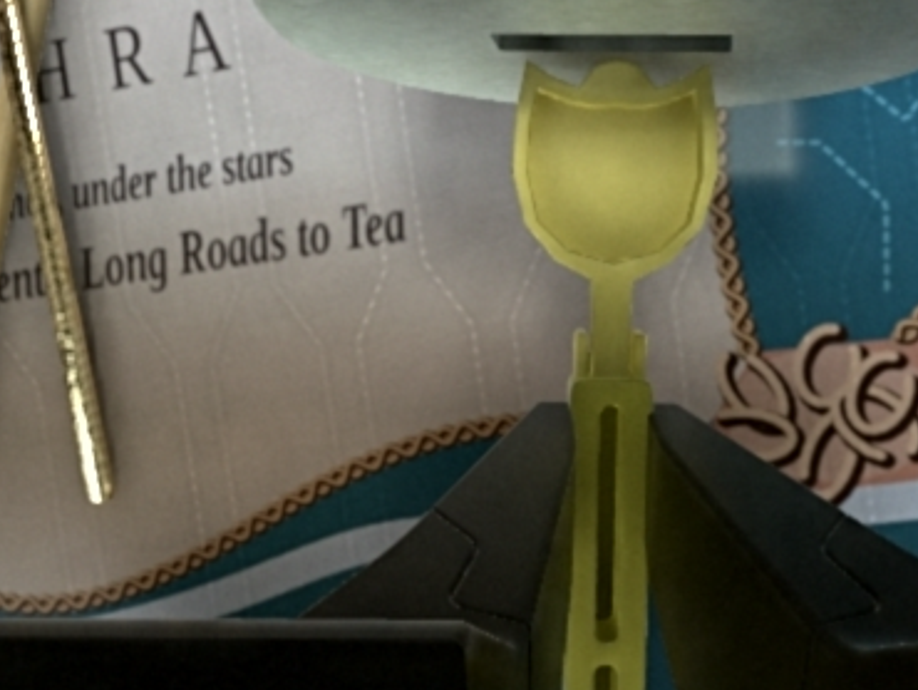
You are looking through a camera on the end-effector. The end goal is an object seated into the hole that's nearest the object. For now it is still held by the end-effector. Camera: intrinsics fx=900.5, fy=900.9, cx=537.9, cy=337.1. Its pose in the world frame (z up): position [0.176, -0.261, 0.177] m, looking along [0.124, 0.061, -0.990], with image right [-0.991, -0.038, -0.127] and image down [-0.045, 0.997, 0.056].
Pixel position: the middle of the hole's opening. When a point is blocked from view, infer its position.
(612, 43)

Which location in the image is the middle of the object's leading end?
(616, 63)

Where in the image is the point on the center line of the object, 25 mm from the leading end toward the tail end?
(611, 288)

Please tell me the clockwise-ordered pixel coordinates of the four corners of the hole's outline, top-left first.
(488, 33), (737, 34), (731, 52), (499, 50)

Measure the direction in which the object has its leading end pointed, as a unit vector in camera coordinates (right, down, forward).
[0.01, -0.99, -0.13]

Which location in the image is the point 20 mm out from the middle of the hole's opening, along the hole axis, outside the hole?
(604, 232)

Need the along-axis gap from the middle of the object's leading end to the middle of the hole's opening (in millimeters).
1.0 mm

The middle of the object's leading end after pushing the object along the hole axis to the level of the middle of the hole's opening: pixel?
(616, 54)

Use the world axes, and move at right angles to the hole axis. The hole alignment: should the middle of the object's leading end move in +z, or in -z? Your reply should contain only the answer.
+z

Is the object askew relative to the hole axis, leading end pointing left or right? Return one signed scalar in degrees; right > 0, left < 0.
-1

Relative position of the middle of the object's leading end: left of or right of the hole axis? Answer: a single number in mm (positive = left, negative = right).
-0.5

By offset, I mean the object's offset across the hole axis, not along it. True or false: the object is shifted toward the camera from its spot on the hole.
False

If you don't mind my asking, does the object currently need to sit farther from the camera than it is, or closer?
closer

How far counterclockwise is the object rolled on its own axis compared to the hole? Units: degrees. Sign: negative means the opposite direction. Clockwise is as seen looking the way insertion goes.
-8

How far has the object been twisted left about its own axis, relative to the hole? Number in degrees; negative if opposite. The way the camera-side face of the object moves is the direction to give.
-8

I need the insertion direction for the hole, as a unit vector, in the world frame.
[0.00, -1.00, 0.00]

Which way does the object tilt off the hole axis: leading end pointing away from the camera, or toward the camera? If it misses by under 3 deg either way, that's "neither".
toward

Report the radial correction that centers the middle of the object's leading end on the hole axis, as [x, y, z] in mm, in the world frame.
[0.2, 0.0, 4.7]

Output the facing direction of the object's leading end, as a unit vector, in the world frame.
[0.02, -1.00, 0.07]

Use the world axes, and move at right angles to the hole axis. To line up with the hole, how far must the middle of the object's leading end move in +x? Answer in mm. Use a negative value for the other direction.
0.2
